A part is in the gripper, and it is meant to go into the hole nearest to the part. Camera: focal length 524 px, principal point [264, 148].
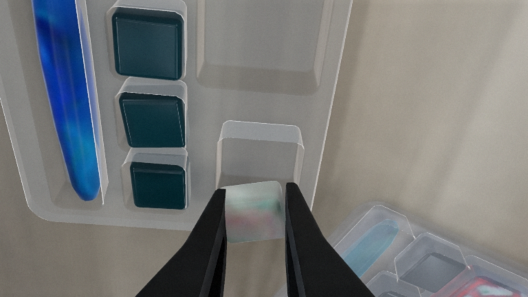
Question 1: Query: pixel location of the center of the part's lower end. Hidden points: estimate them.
[253, 201]

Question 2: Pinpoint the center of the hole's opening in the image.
[258, 172]

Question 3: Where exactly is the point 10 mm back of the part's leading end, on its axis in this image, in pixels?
[252, 223]

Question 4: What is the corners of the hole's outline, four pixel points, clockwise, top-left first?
[217, 137], [306, 144], [295, 204], [214, 198]

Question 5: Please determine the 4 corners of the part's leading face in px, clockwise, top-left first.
[216, 184], [279, 177], [287, 218], [228, 224]

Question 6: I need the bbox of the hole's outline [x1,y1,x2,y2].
[214, 137, 306, 204]

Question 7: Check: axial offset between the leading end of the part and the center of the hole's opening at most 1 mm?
No

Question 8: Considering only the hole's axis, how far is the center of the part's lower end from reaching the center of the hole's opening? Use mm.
10.7 mm

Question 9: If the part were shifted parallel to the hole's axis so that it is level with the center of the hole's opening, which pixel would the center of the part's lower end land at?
[253, 180]

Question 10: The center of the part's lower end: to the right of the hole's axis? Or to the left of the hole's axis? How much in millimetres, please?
Left, 1.5 mm

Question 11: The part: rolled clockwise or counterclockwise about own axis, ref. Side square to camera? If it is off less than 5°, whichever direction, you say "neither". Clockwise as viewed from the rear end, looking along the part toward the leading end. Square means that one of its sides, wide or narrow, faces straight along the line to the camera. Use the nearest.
Counterclockwise

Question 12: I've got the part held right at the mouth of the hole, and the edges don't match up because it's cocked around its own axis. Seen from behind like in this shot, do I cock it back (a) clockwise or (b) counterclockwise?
a

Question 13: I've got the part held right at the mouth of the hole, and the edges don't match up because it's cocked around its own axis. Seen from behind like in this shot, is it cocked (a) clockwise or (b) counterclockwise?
b

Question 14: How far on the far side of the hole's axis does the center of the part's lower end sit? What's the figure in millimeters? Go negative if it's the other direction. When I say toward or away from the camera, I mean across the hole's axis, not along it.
3.7

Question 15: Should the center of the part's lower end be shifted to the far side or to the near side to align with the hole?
Near side
